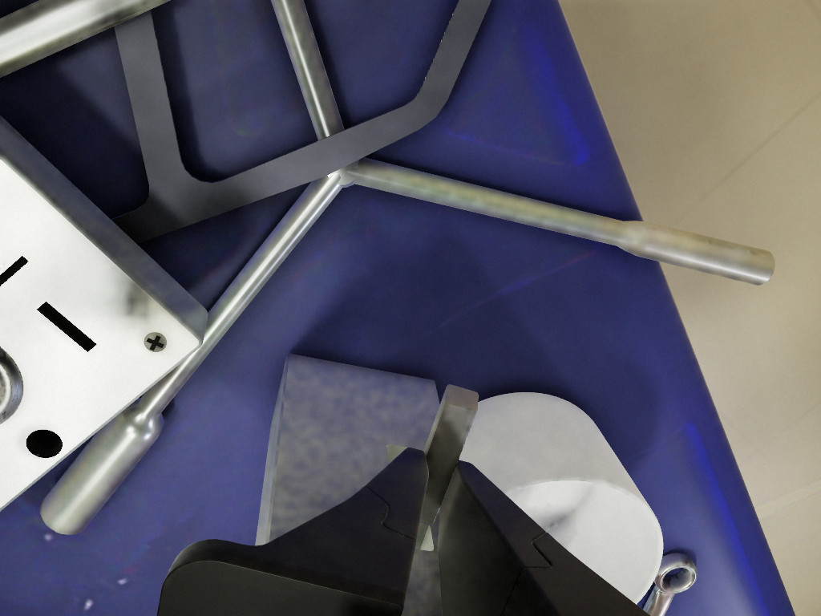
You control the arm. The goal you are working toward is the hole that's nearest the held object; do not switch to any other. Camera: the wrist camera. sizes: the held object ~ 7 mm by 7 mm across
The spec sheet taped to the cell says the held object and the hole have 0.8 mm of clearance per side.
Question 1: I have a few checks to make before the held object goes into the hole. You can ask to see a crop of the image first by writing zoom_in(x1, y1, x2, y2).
zoom_in(320, 390, 520, 590)
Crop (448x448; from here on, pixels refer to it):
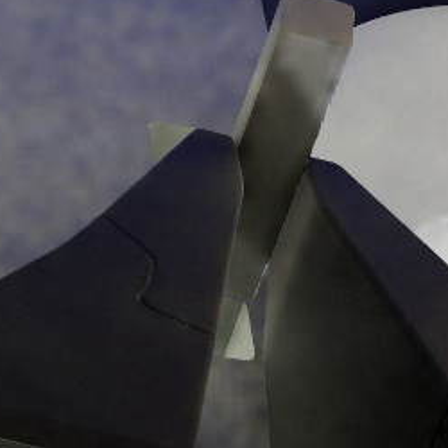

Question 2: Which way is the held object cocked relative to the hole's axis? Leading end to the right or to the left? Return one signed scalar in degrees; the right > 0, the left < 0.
-1

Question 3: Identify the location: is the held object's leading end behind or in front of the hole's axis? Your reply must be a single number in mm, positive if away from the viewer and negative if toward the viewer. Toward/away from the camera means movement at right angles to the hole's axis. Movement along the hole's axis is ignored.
+4

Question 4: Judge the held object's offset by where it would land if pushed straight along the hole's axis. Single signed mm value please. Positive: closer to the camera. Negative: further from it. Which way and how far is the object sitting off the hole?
-4

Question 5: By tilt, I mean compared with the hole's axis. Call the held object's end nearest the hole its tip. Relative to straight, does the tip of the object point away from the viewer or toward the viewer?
away

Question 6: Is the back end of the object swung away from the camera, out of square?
No

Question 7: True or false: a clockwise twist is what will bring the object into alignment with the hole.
False

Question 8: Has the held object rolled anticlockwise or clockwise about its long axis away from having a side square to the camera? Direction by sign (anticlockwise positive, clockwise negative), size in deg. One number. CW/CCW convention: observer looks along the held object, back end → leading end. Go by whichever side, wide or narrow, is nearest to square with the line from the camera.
+9
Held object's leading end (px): [223, 269]
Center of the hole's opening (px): [209, 324]
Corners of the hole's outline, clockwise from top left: [165, 288], [246, 300], [256, 361], [171, 349]
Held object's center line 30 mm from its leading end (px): [309, 40]
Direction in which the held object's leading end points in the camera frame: [-0.26, 0.84, 0.48]
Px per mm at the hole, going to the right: 10.0
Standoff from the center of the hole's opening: 4 mm
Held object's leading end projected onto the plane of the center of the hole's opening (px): [214, 297]
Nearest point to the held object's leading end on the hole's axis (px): [219, 295]
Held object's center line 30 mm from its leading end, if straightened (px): [308, 27]
